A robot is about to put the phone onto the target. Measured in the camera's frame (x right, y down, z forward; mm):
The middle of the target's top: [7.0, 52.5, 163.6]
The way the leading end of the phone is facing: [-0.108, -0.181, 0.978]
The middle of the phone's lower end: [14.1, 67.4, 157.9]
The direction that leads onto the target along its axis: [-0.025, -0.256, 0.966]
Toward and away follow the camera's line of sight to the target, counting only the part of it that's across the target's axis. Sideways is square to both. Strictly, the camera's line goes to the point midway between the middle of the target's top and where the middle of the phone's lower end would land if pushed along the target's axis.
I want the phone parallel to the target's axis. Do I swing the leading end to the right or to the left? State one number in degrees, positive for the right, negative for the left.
5

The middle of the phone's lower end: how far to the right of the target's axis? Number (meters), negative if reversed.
0.005

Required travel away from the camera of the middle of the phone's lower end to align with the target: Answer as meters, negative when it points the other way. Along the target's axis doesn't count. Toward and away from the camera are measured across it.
-0.014

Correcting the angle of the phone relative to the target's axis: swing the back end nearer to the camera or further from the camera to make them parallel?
Further
